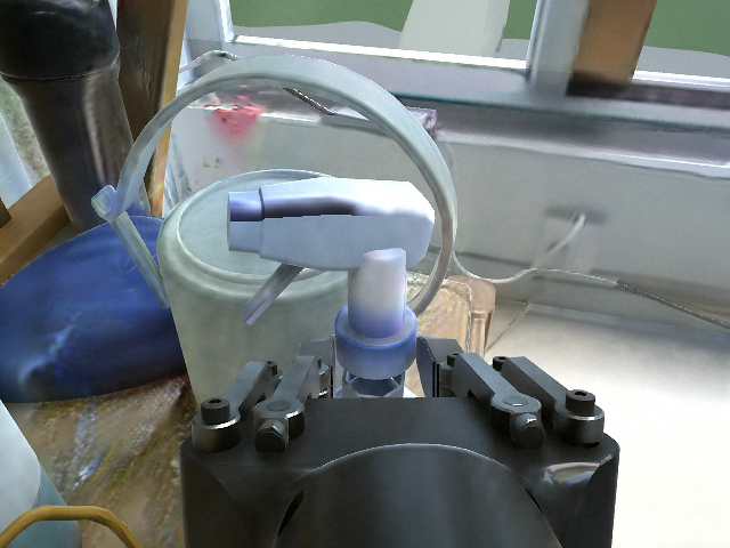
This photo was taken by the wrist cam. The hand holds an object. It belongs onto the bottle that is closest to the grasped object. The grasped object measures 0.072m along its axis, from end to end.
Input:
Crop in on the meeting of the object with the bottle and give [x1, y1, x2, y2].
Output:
[200, 130, 540, 470]
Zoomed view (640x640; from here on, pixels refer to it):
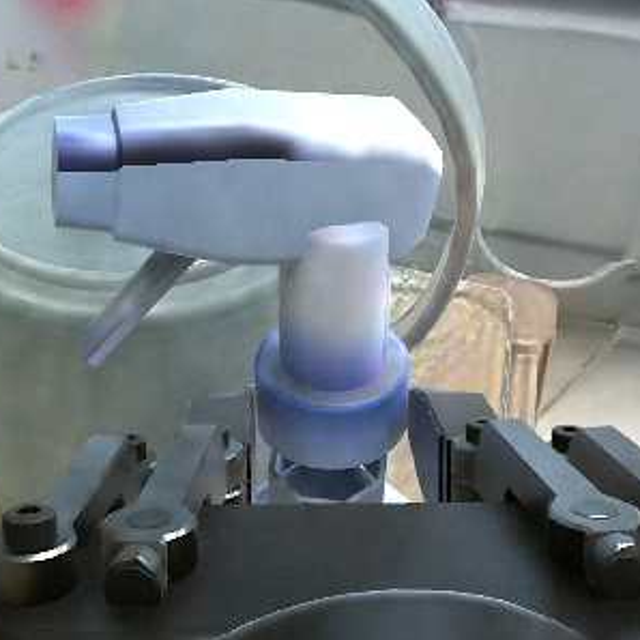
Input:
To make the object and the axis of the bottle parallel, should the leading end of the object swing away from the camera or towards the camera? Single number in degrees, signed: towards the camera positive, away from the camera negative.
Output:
-5
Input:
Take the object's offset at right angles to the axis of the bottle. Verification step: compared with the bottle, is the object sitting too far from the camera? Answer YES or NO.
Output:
YES
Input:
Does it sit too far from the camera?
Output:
Yes.
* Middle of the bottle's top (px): (328, 458)
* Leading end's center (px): (331, 414)
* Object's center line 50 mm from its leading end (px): (336, 215)
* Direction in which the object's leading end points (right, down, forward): [-0.01, 0.82, 0.57]
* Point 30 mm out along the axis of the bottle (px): (332, 359)
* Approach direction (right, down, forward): [-0.01, 0.77, 0.64]
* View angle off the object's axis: 48 degrees
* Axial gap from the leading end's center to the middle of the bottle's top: 10.0 mm
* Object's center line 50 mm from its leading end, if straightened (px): (337, 229)
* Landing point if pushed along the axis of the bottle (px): (330, 445)
